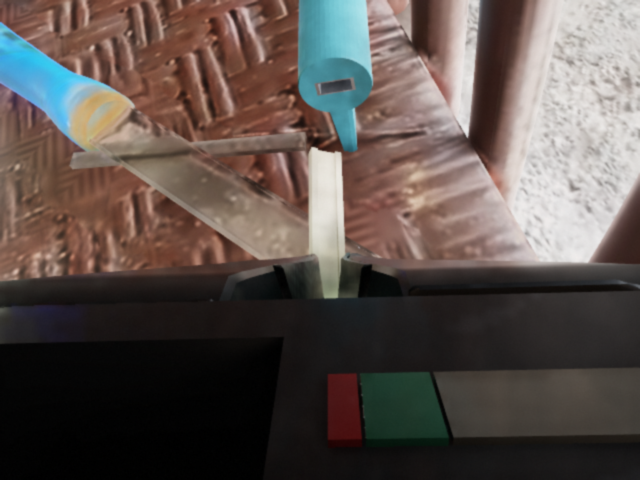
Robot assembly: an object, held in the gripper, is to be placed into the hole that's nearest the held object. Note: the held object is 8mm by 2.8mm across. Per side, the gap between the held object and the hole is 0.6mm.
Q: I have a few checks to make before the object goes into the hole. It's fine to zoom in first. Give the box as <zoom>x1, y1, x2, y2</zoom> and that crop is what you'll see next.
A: <zoom>220, 0, 470, 250</zoom>
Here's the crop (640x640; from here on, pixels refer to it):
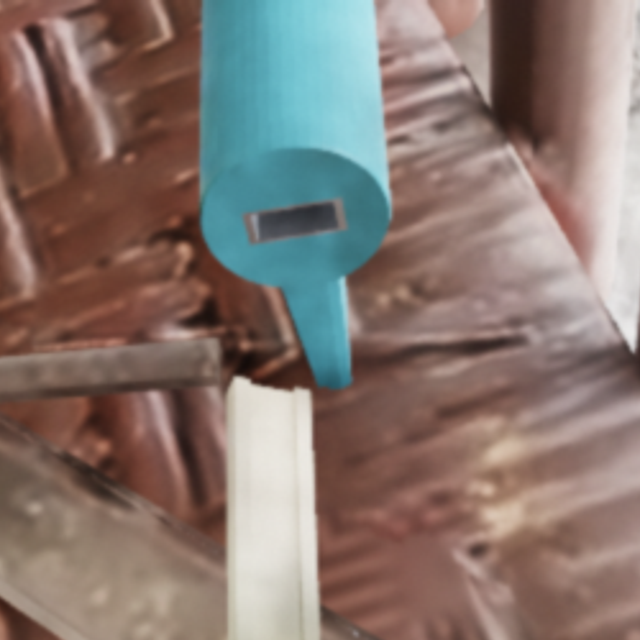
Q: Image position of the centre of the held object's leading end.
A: (268, 391)
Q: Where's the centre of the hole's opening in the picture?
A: (295, 221)
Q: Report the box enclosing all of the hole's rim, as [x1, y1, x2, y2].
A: [250, 201, 339, 241]
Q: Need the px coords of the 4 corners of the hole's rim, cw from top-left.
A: (250, 215), (333, 201), (339, 228), (257, 241)
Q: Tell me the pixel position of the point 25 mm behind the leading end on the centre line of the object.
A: (273, 609)
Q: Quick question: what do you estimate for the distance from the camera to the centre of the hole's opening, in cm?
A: 15.6 cm
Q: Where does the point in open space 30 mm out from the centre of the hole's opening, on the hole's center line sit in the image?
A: (302, 442)
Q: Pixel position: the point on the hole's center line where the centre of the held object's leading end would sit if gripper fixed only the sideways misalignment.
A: (300, 388)
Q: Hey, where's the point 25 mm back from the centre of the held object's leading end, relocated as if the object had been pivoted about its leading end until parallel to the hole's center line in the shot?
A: (272, 604)
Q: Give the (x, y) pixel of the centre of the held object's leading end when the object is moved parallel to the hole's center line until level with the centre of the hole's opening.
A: (265, 225)
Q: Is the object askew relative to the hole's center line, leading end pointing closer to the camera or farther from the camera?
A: Closer
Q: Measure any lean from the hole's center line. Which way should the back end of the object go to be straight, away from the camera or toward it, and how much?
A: Toward the camera, 2 degrees.
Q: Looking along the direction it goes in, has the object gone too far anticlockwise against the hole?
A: No
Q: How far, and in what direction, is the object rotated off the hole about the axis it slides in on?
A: 29 degrees clockwise
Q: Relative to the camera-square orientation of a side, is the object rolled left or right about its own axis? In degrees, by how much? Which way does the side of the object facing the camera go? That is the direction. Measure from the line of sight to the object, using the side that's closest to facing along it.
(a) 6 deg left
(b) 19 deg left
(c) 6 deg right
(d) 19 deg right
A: d
